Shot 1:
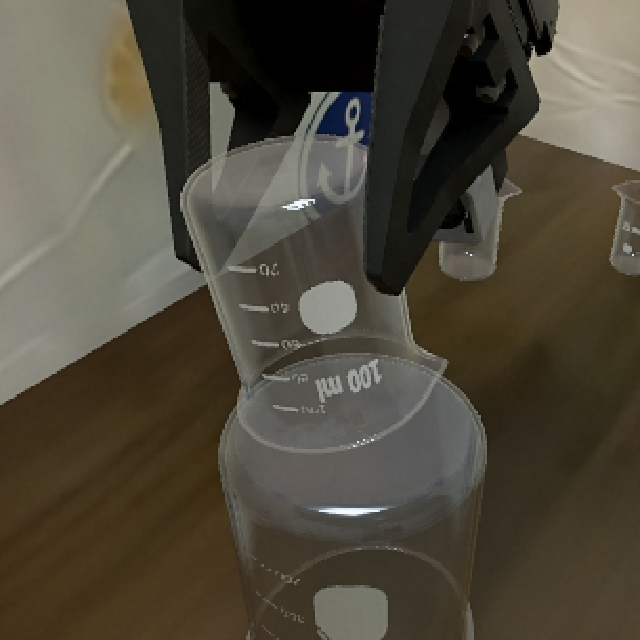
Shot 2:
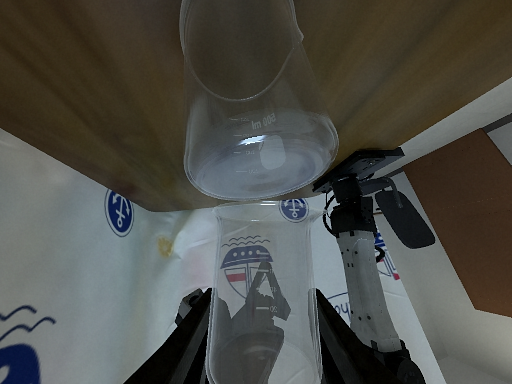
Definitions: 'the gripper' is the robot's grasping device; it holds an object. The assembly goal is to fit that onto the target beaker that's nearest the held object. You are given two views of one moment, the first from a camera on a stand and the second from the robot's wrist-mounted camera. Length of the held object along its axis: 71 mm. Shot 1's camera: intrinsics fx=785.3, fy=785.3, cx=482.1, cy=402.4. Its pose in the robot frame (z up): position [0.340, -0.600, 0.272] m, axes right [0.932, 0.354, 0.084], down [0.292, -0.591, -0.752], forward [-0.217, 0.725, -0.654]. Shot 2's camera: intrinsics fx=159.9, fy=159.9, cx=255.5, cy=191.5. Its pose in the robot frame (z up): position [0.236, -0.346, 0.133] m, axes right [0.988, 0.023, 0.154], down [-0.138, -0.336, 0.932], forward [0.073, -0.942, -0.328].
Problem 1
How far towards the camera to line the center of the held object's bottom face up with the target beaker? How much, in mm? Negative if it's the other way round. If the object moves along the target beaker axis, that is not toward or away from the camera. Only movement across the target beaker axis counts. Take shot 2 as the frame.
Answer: 4.2

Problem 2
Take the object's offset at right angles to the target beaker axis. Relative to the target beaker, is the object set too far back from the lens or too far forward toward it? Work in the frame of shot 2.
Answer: Too far back from the lens, 4.2 mm.

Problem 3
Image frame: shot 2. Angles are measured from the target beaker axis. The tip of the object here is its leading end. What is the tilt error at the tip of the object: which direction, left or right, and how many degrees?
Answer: Right, 10°

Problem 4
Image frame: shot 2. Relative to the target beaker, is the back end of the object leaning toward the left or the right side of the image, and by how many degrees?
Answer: Toward the left side, 10 degrees

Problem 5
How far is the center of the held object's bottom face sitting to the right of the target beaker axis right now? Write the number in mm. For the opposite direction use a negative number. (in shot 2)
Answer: -1.7

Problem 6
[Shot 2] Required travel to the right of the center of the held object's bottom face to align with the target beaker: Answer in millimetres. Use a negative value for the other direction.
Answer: 1.7
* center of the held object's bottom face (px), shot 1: (344, 387)
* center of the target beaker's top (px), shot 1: (355, 423)
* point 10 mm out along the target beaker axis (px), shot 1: (354, 399)
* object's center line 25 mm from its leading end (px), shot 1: (327, 319)
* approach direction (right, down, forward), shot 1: [-0.08, 0.75, 0.65]
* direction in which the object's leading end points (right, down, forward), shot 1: [0.09, 0.78, 0.62]
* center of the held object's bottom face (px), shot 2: (266, 212)
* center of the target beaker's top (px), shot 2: (264, 181)
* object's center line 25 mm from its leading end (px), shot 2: (267, 259)
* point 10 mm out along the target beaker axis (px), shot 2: (267, 197)
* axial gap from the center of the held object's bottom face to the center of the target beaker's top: 17.9 mm
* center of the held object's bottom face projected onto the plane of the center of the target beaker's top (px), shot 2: (261, 184)
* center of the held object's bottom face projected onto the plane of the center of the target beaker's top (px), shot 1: (345, 430)

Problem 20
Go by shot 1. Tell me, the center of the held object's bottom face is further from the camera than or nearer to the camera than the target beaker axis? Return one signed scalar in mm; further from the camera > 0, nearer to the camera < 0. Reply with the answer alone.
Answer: -3.3

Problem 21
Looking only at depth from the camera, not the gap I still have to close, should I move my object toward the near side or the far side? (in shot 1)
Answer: Toward the far side.
